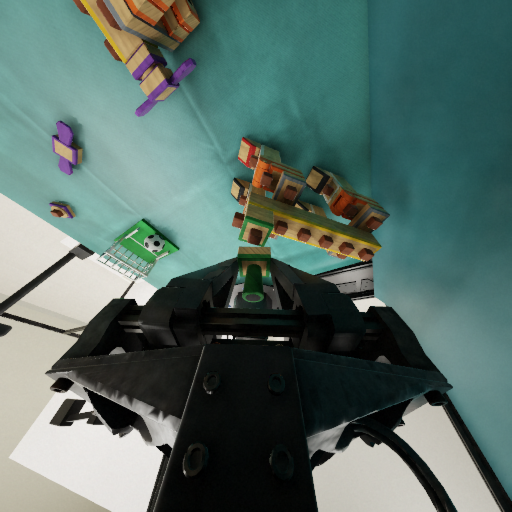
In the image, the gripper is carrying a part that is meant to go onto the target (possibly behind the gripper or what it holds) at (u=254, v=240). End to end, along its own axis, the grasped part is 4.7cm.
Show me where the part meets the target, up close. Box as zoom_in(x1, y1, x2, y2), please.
zoom_in(200, 200, 300, 300)
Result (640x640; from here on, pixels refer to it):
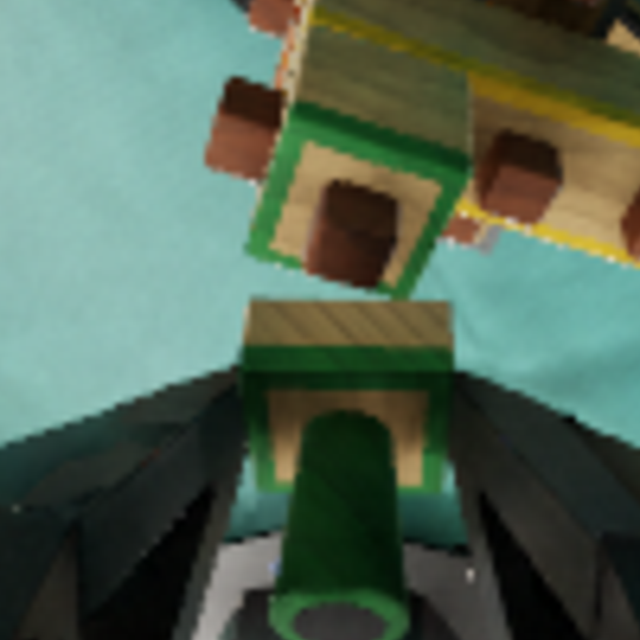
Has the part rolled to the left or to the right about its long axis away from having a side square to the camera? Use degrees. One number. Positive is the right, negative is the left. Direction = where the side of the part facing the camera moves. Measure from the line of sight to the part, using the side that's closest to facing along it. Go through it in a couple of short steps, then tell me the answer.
Across its leading end, its midline runs from [255, 361] to [446, 364]
Square to the camera, that would run from [255, 358] to [446, 366]
So it's rolled about 3° to the left
=> -3
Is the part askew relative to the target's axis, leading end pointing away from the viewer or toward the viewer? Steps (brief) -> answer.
If it were straight, the part would be seen about 46° from end-on
It's seen about 48° from end-on
Its tail end leans 48 - 46 = 2° away from the viewer, so its leading end points toward the viewer
=> Toward
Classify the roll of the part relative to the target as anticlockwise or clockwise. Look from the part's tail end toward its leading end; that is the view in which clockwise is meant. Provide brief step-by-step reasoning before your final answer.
Across its leading end, its midline runs from [255, 361] to [446, 364]
Matched to the target, that would run from [257, 340] to [440, 383]
So it's rolled about 18° anticlockwise
=> Anticlockwise
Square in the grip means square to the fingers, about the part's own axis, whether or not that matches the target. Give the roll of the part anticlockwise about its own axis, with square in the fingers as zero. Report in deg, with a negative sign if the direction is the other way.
+1
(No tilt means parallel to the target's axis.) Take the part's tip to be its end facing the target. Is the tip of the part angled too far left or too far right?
Too far left
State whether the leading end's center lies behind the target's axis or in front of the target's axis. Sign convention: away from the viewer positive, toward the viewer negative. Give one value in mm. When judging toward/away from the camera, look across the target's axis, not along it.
+13.1
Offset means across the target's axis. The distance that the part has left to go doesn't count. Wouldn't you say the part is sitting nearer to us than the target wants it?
No
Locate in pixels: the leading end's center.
[350, 362]
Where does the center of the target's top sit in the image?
[349, 260]
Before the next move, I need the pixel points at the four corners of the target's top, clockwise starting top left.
[322, 220], [399, 242], [373, 298], [301, 277]
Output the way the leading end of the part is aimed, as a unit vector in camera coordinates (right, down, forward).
[0.03, -0.74, 0.67]
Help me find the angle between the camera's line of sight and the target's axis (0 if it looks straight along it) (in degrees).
40
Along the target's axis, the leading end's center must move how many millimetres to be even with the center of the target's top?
10.2 mm
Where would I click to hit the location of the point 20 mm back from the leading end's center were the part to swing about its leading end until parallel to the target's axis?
[342, 457]
